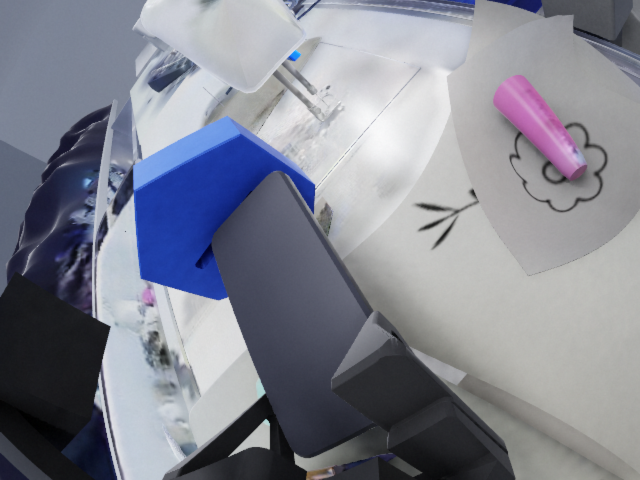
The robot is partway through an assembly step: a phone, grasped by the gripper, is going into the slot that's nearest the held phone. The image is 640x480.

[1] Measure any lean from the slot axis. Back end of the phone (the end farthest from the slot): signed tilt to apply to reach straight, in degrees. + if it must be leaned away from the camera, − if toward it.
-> -7.4°

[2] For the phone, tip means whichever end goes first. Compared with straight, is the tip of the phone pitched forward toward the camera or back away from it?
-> The tip is pitched forward toward the camera.

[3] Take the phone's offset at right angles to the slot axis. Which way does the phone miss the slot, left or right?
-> right

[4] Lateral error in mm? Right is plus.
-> 19.8 mm

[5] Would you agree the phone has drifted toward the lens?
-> Yes

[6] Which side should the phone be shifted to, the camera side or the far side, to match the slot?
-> The far side, 17.7 mm.
